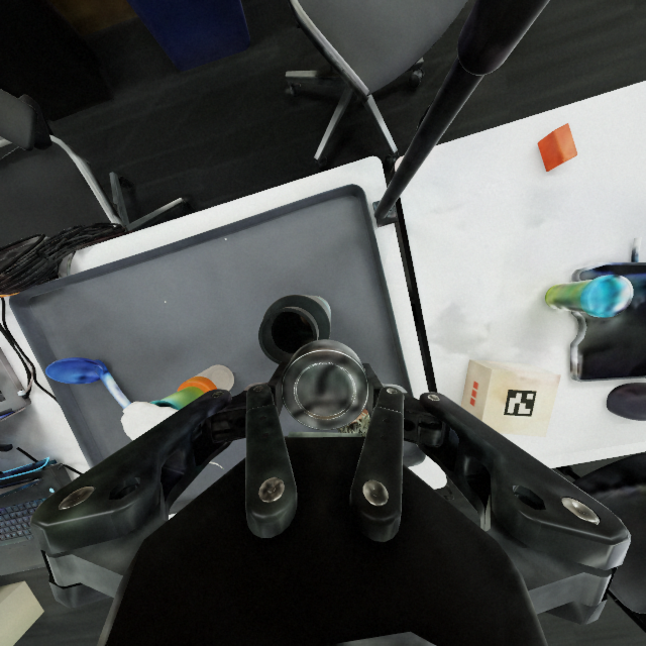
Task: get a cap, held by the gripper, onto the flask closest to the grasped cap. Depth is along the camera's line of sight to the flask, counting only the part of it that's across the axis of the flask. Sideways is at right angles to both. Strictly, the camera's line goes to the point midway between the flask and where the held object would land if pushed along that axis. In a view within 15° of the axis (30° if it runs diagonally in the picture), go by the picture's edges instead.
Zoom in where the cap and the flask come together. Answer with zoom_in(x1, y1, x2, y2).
zoom_in(170, 250, 420, 500)
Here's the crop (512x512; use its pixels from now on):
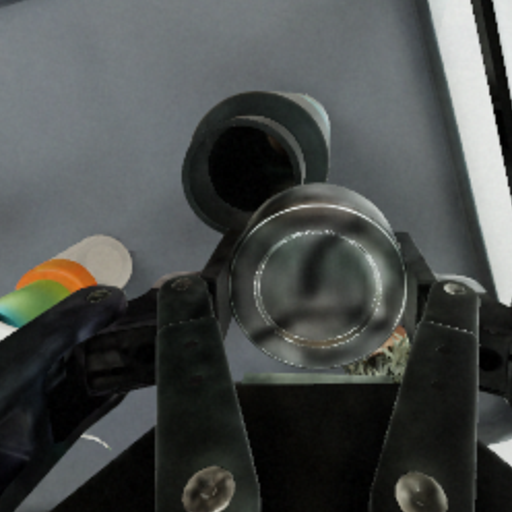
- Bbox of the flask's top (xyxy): [181, 117, 301, 238]
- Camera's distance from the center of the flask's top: 15.8 cm
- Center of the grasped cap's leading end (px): (317, 258)
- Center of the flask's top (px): (241, 179)
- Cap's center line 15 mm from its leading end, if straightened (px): (316, 277)
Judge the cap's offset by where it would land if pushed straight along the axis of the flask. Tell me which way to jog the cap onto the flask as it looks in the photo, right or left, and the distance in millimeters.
Left, 38.7 millimeters
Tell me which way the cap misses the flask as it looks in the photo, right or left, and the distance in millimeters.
Right, 38.7 millimeters
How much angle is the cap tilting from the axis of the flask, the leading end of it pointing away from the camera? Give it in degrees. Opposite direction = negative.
-1
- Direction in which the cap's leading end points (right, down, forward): [0.02, -0.18, 0.98]
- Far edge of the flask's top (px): (219, 233)
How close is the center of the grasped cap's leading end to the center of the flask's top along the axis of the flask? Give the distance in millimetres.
Unclear from this far: about 5 to 22 mm. A closer look would help.
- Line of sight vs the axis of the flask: 18°
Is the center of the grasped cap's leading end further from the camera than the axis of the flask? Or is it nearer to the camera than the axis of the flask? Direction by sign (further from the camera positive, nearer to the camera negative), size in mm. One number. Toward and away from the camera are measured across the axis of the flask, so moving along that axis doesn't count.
+10.8
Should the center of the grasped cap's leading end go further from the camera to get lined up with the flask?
No
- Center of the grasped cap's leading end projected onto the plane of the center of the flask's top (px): (319, 240)
